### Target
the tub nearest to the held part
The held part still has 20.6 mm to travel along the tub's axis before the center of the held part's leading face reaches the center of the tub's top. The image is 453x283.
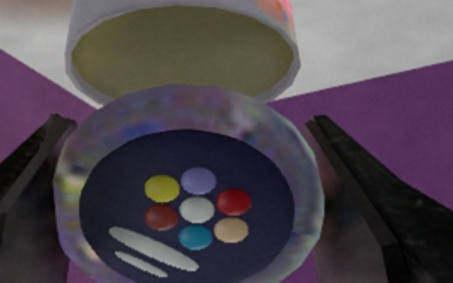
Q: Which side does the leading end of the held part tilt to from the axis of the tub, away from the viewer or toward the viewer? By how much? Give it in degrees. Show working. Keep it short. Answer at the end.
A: If it were straight, the held part would be seen about 70° from end-on
It's seen about 44° from end-on
Its back end leans 70 - 44 = 26° toward the viewer, so its leading end points away from the viewer
=> away, 26°

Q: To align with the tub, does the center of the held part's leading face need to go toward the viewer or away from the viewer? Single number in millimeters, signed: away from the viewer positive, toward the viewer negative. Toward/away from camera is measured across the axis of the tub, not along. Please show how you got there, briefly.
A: Leading end at (186, 193), tub at (181, 69)
Gap along the axis ≈ 20.6 mm
Pushed straight on, it lands at (185, 91)
Its miss has a component of 21.6 px away from the viewer
Scale that way ≈ 2.53 px/mm
Offset = 21.6 / 2.53 = 8.5 mm
=> -8.5

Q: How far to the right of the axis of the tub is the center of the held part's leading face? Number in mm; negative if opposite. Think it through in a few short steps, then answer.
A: Leading end at (186, 193), tub at (181, 69)
Gap along the axis ≈ 20.6 mm
Pushed straight on, it lands at (185, 91)
Its miss has a component of 3.2 px to the right
Scale that way ≈ 5.22 px/mm
Offset = 3.2 / 5.22 = 0.6 mm
=> 0.6
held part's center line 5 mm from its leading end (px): (186, 214)
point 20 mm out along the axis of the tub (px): (182, 172)
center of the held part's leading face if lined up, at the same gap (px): (182, 175)
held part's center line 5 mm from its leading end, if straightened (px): (186, 221)
